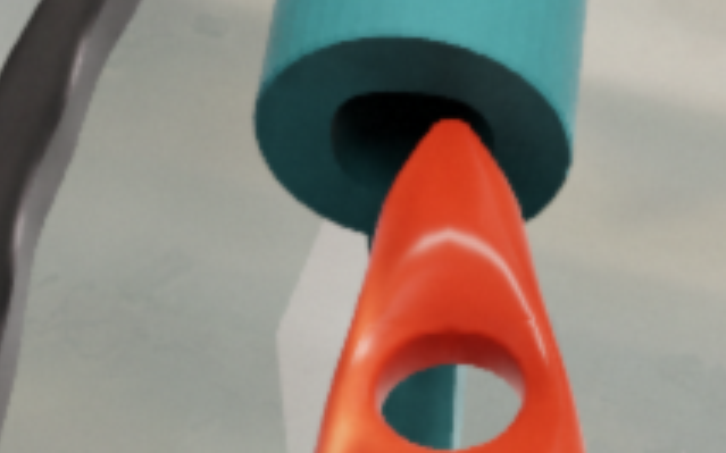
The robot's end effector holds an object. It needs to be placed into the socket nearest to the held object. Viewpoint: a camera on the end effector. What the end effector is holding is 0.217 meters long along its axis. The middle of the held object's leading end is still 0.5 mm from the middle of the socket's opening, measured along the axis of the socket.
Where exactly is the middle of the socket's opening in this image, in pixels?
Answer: (413, 145)

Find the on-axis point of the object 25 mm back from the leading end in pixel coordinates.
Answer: (451, 388)

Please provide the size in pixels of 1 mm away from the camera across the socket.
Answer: 8.2

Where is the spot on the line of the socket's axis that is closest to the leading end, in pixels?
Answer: (412, 150)

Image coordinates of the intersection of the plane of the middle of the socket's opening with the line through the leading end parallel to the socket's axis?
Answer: (452, 128)

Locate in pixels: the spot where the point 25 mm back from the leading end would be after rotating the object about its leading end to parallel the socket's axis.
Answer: (418, 388)

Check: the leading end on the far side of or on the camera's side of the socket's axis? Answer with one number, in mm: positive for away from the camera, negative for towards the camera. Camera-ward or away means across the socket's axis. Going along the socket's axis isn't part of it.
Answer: -2.8

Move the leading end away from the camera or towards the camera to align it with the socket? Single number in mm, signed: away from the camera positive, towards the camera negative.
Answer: 2.8

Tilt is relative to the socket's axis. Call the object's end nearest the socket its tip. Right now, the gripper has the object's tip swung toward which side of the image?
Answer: Left

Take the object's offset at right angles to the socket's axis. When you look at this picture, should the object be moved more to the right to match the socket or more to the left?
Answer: left
